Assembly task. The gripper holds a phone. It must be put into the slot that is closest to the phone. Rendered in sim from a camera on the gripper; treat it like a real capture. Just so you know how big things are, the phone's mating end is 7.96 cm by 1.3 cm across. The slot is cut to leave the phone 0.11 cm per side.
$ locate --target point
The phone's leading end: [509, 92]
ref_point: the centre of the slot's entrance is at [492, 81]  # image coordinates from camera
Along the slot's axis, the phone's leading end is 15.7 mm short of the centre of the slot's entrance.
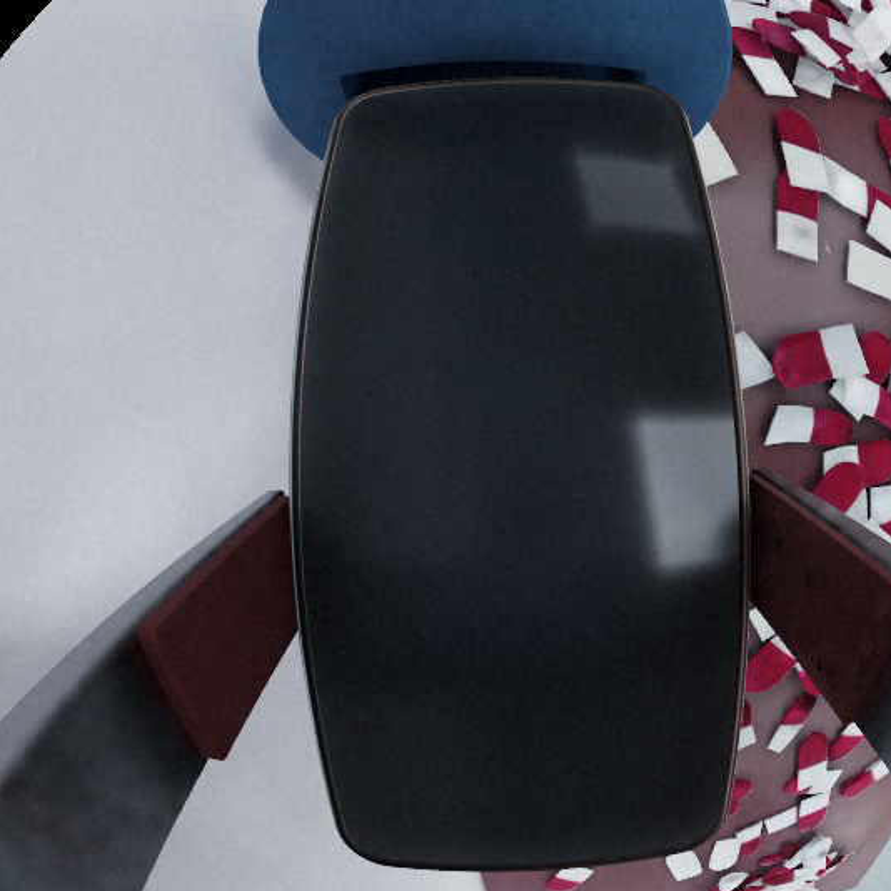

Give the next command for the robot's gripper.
Move the phone 0.46 cm left and 0.88 cm away from the camera. Then slide it straight in.
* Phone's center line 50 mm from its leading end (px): [512, 262]
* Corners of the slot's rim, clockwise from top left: [337, 76], [649, 71], [637, 109], [351, 112]
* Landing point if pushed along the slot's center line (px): [511, 58]
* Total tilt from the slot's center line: 2 degrees
